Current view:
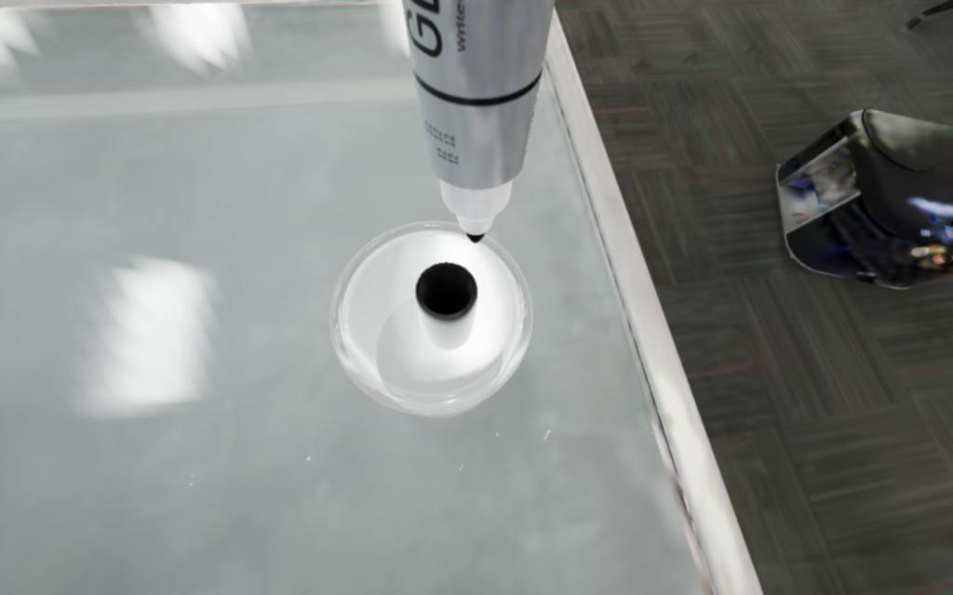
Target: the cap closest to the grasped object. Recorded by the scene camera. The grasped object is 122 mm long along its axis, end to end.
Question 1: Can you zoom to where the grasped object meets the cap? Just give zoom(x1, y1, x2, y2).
zoom(390, 110, 640, 360)
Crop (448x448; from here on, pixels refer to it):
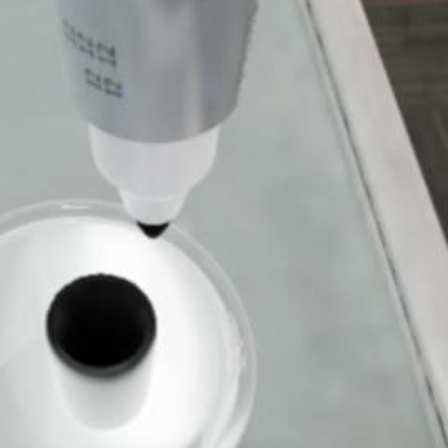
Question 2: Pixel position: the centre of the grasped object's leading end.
(152, 234)
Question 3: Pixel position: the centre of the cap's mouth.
(101, 322)
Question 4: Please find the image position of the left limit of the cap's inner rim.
(53, 319)
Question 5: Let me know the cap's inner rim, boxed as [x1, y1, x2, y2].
[54, 279, 148, 367]
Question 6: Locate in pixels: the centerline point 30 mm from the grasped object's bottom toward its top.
(155, 14)
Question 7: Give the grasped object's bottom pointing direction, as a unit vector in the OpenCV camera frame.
[-0.01, 0.42, 0.91]
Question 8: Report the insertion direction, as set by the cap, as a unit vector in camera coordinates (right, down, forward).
[-0.07, 0.33, 0.94]
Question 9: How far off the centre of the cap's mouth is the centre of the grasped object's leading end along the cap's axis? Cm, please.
1.4 cm
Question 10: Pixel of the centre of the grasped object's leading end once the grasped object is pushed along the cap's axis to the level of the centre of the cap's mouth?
(146, 281)
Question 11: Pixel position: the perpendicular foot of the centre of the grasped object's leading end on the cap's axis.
(99, 281)
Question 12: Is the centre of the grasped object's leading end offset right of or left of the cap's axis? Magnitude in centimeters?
Right, 0.6 cm
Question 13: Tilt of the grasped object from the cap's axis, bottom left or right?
Right
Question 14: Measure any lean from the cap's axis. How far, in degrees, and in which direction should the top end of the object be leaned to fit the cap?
4° to the right
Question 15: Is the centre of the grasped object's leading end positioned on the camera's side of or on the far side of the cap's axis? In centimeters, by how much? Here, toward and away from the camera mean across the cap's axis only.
Far side, 0.7 cm
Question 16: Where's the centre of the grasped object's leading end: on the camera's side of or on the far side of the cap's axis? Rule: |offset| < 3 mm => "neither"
Far side
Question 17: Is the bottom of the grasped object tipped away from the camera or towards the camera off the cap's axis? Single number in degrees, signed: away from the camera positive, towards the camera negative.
-5
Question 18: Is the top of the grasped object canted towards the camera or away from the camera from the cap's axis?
Away
